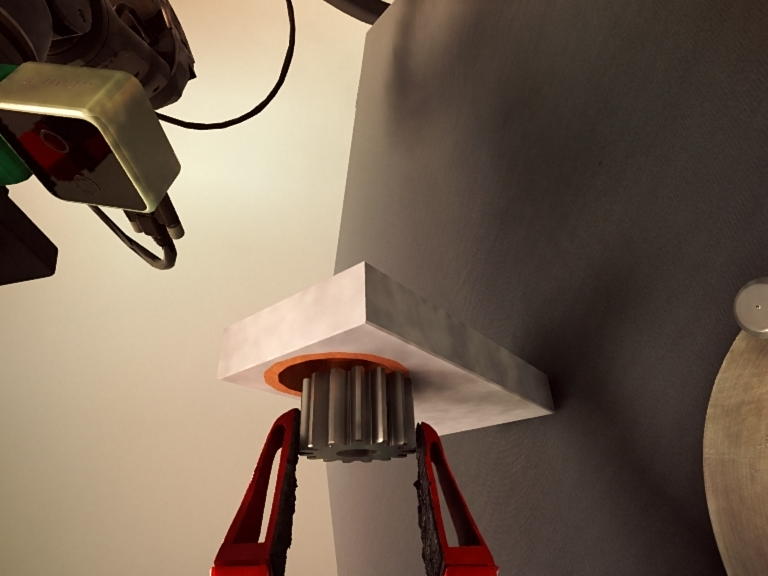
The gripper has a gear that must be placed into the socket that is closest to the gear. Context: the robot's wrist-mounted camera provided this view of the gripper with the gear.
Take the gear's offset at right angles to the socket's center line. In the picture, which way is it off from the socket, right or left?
right
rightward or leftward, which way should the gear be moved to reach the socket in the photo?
leftward
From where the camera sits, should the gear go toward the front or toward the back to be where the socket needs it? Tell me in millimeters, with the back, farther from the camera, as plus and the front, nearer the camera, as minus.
-5.9 mm
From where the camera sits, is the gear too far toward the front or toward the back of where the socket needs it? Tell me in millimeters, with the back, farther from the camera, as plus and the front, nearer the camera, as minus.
+5.9 mm
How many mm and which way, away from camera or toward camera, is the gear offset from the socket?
5.9 mm away from the camera.
